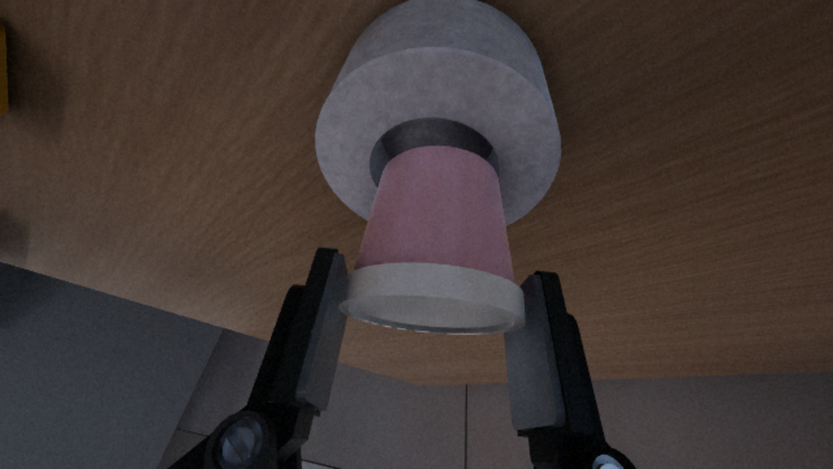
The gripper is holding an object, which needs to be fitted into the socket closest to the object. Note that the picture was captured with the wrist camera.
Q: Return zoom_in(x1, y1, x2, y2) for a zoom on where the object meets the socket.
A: zoom_in(230, 60, 590, 420)
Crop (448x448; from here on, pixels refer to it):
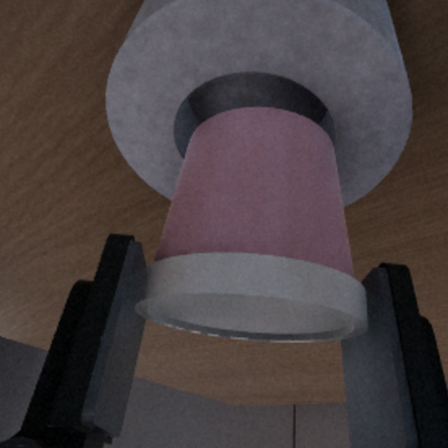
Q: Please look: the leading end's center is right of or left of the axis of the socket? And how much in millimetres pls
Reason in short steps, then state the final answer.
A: Leading end at [260, 157], socket at [252, 143]
Gap along the axis ≈ 4.8 mm
Pushed straight in, it lands at [261, 146]
Its miss has a component of 8.5 px right
Scale that way ≈ 3.19 px/mm
Offset = 8.5 / 3.19 = 2.7 mm
Answer: 2.7 mm right
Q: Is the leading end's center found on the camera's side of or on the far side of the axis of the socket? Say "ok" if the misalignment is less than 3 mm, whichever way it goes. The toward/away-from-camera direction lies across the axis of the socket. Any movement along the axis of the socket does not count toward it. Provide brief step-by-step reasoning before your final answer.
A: Leading end at [260, 157], socket at [252, 143]
Gap along the axis ≈ 4.8 mm
Pushed straight in, it lands at [261, 146]
Its miss has a component of 2.1 px away from the camera
Scale that way ≈ 2.35 px/mm
Offset = 2.1 / 2.35 = 0.9 mm
Answer: ok
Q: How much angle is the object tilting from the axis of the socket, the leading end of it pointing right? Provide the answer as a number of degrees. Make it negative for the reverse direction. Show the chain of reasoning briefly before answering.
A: Leading end at [260, 157]
50 mm back along its center line: [248, 323]
If it were straight, that would be at [246, 313]
The difference has a component of 3.8 px right
At about 4.19 px/mm, that's 3.8 / 4.19 = 0.9 mm
Its rear end leans asin(0.9 / 50) = 1° that way, so its leading end points left
Answer: -1
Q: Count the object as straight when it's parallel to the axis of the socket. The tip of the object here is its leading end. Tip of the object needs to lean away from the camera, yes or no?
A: Yes
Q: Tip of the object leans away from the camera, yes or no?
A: No
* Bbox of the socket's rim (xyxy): [173, 72, 335, 194]
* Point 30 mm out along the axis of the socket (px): [244, 222]
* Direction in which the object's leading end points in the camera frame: [0.09, -0.90, 0.44]
